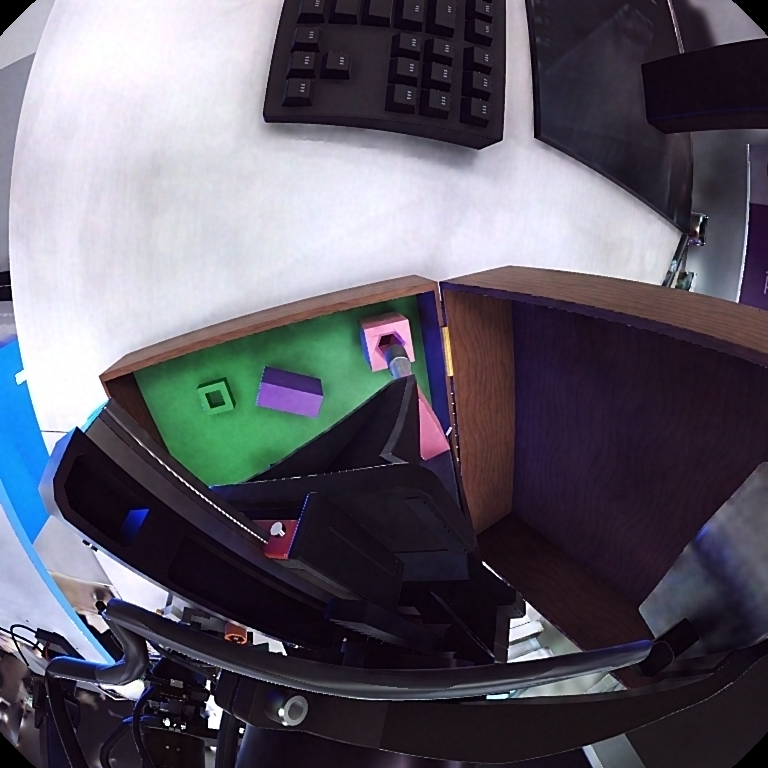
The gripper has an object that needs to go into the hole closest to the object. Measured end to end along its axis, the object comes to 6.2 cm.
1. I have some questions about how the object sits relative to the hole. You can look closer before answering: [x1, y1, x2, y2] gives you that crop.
[340, 300, 440, 400]
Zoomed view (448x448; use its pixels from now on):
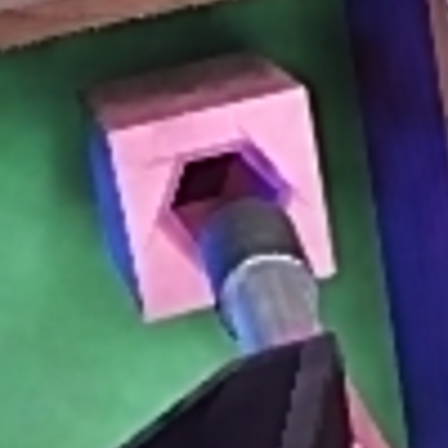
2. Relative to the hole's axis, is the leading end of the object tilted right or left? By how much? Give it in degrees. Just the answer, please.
right, 5°
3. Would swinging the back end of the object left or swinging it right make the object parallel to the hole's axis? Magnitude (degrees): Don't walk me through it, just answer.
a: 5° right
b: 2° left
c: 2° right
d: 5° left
a
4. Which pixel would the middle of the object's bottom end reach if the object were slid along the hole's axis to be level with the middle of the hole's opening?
(206, 191)
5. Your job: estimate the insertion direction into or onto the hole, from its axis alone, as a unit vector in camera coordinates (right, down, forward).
[-0.22, -0.38, 0.90]
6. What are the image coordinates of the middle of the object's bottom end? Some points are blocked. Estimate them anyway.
(248, 241)
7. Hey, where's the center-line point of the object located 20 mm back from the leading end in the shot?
(280, 331)
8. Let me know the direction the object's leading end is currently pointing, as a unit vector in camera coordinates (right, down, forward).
[-0.14, -0.54, 0.83]
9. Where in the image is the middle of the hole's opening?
(224, 206)
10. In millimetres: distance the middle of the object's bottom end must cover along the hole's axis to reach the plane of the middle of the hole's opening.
21.1 mm
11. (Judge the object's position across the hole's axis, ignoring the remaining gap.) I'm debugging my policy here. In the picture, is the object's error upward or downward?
Upward
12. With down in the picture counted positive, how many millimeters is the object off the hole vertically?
-2.2 mm
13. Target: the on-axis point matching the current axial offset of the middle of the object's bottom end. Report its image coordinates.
(268, 257)
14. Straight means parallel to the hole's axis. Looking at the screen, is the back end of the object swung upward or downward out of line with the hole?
downward
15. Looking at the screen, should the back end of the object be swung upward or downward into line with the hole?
upward
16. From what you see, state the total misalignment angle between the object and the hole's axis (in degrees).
11°
